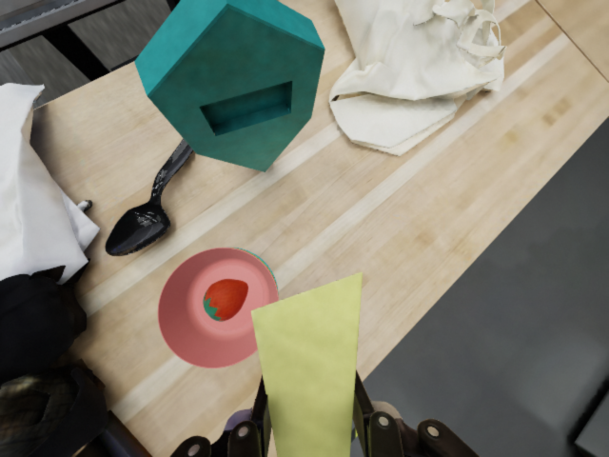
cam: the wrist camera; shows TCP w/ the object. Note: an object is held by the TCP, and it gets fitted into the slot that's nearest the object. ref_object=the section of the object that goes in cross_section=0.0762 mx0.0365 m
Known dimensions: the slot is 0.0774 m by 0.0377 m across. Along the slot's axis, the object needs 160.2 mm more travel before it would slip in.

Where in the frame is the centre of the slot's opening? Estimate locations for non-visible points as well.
(251, 110)

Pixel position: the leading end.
(307, 291)

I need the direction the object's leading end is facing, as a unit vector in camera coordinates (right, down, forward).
[-0.32, -0.89, 0.32]

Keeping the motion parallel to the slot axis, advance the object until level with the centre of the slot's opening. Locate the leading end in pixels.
(229, 101)

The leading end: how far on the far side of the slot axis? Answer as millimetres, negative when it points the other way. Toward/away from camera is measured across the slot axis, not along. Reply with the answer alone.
-17.2

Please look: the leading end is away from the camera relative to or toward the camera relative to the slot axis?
Toward

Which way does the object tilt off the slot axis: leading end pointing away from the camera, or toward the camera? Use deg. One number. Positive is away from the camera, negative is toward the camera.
14

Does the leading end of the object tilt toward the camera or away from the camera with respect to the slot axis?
Away

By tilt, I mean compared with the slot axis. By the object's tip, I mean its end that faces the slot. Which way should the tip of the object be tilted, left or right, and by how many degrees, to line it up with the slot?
Left, 4 degrees

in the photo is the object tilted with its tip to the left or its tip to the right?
right

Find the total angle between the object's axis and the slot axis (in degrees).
14 degrees
